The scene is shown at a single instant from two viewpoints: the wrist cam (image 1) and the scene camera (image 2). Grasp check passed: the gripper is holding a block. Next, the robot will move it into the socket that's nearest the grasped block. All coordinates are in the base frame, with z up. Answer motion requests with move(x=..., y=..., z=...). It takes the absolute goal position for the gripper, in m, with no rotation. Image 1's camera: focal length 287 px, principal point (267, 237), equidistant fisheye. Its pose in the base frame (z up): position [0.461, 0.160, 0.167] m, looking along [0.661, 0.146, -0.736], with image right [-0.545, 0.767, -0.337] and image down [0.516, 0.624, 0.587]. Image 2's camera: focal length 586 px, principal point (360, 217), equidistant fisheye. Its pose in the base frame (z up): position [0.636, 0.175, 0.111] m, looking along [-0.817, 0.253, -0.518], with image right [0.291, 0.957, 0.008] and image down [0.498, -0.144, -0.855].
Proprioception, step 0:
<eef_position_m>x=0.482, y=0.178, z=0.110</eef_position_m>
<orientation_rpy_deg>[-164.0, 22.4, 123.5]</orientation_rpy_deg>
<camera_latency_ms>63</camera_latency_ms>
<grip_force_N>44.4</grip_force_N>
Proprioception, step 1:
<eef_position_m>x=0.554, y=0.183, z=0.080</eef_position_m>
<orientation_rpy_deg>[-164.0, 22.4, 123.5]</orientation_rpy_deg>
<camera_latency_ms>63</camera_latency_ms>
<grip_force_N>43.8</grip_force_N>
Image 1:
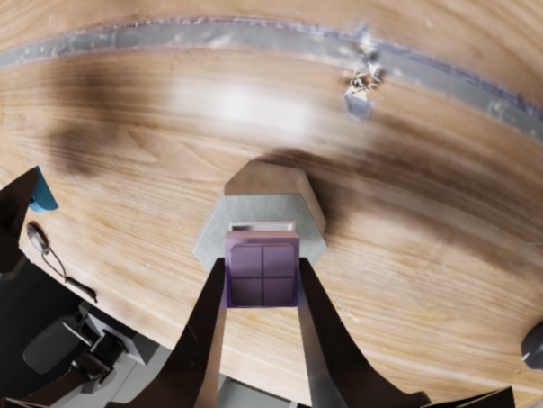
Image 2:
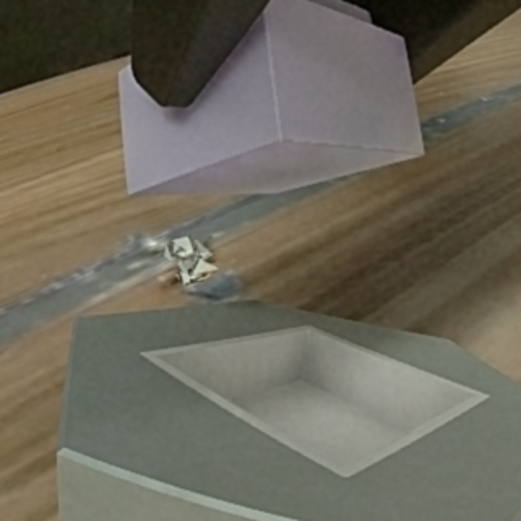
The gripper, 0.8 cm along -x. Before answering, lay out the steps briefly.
Now at x=0.554, y=0.183, z=0.080
Move by x=-0.008, y=0.000, z=0.000
x: 0.554 - 0.008 = 0.546
y: 0.183 + 0.000 = 0.183
z: 0.080 + 0.000 = 0.080
Answer: move(x=0.546, y=0.183, z=0.080)

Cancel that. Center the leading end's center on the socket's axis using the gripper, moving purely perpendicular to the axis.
move(x=0.562, y=0.193, z=0.080)

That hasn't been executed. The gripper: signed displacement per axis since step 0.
x=0.072, y=0.005, z=-0.030
